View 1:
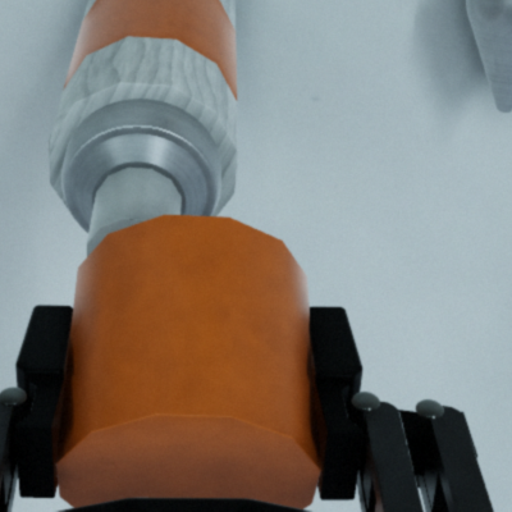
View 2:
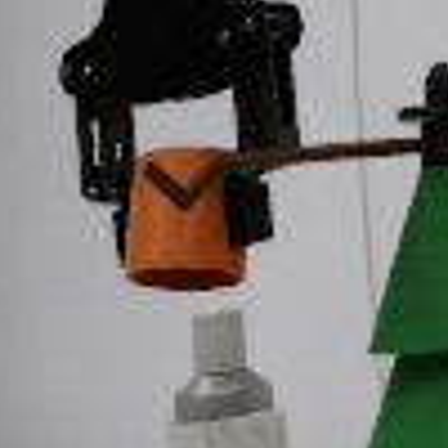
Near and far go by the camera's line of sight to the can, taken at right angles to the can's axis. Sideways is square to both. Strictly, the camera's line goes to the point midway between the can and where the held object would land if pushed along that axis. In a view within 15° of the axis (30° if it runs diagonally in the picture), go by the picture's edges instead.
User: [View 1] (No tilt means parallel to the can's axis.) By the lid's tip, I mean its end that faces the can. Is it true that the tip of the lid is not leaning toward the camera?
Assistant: No
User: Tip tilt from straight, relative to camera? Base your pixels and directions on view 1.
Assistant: 14° toward the camera.
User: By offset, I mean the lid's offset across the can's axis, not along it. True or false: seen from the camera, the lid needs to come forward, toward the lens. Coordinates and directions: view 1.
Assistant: False
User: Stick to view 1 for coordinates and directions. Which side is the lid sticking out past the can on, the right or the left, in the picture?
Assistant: right
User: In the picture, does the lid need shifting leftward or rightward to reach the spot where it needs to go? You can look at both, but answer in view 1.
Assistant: It needs shifting leftward.
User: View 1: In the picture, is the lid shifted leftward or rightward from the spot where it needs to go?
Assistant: It's shifted rightward.
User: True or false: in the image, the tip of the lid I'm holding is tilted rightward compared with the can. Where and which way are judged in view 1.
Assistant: False
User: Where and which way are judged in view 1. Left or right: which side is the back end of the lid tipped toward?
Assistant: Right
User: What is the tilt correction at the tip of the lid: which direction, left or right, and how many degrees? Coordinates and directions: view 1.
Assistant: Right, 2°
